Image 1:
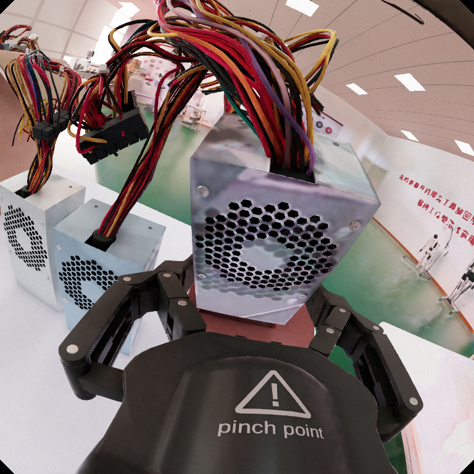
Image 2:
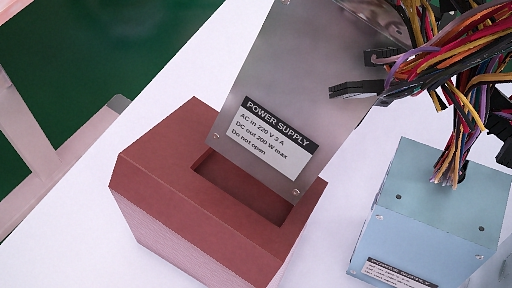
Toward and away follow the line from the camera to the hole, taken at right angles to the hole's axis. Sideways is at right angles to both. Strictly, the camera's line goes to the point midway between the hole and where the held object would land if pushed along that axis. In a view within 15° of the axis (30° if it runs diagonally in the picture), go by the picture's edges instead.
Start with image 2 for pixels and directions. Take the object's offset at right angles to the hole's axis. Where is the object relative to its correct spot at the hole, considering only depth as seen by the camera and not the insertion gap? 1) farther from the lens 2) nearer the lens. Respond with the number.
1

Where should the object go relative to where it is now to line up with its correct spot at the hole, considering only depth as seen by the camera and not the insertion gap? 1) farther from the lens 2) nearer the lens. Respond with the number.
2

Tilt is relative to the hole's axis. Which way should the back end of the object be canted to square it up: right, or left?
It should be canted left.

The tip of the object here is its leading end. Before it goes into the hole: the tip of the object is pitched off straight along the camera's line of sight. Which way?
Away from the lens

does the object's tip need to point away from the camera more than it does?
no

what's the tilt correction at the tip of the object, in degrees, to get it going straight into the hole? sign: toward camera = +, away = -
+5°
